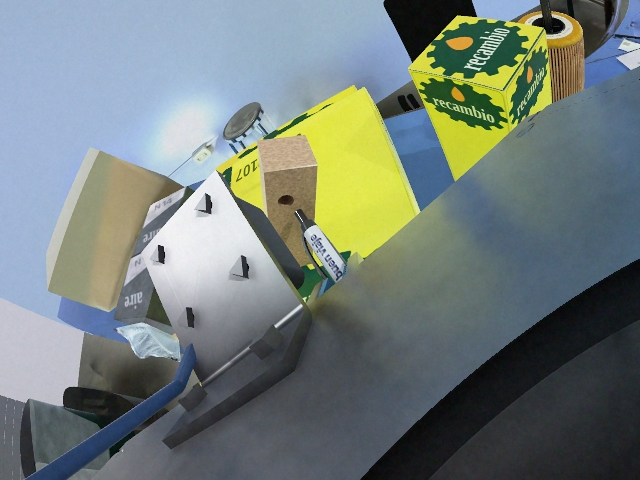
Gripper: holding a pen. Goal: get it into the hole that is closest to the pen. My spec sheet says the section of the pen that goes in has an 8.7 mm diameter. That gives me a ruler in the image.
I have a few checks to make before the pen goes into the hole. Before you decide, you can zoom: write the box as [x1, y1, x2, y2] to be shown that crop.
[250, 170, 350, 270]
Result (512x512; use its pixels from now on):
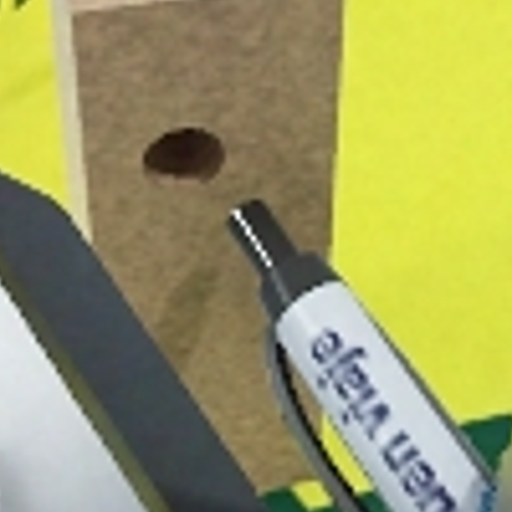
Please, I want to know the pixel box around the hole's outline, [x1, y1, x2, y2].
[141, 128, 224, 191]
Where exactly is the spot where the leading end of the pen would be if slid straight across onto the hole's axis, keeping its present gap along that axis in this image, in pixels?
(192, 194)
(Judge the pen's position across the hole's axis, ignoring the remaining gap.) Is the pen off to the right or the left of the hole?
It's off to the right.
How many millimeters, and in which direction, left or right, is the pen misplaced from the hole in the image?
4.9 mm, right
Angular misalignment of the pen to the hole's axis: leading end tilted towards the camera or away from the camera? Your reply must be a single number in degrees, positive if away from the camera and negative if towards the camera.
-9
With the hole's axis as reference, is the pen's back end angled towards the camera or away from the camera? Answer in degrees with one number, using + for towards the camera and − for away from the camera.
-9
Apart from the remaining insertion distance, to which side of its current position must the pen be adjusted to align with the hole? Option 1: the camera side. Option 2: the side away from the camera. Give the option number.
1
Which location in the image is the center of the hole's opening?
(183, 160)
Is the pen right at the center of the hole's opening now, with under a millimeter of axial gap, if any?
No
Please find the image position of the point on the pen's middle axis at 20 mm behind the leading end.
(338, 347)
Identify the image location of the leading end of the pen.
(246, 216)
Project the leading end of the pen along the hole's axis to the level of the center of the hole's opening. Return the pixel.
(236, 182)
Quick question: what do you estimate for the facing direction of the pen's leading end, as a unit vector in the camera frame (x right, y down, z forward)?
[-0.52, -0.73, 0.46]
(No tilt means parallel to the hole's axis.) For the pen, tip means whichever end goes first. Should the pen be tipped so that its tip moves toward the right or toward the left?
Its tip should move toward the right.
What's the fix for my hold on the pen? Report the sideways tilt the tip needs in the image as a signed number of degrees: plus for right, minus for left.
15°
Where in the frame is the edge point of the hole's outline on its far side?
(192, 189)
